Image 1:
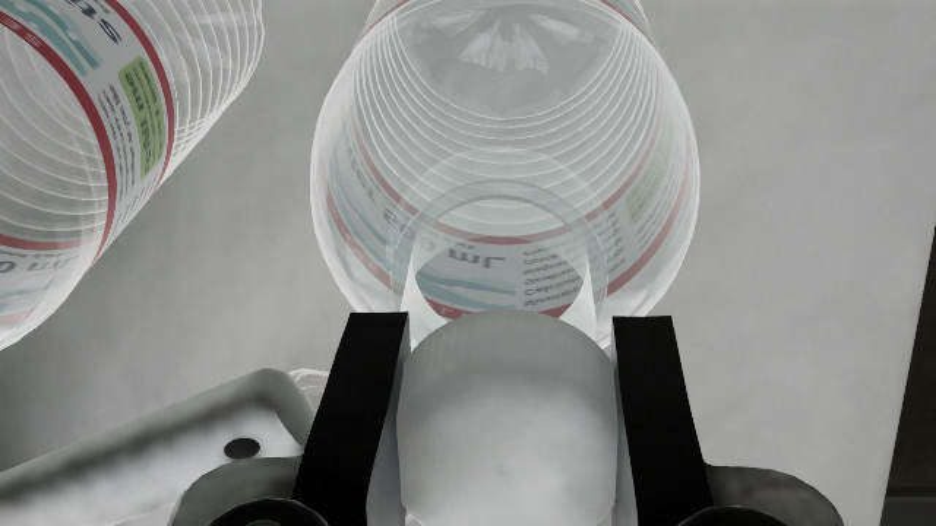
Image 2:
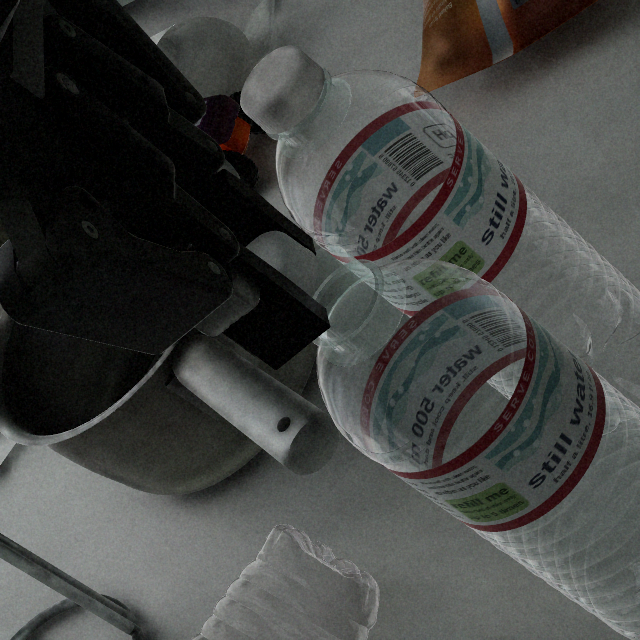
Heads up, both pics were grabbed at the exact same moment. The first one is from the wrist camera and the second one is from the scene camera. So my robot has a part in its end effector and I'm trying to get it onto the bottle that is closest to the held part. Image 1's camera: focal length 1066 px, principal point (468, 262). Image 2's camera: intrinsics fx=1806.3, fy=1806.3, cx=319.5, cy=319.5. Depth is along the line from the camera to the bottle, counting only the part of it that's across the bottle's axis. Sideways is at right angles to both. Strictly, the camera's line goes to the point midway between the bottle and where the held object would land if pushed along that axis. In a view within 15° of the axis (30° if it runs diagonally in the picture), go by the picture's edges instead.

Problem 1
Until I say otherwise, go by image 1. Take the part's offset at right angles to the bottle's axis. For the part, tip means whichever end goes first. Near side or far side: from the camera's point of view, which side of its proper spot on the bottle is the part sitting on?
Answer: Far side
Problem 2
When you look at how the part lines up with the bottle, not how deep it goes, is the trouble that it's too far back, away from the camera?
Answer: Yes
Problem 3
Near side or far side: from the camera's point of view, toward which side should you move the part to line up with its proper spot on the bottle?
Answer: Near side
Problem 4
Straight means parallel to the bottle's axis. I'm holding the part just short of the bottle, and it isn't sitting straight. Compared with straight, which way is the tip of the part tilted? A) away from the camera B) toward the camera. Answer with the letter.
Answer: B
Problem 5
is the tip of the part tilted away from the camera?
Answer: no
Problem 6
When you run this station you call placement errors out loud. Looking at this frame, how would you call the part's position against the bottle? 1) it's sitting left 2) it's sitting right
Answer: 2
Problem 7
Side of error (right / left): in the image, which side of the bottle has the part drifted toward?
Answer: Right
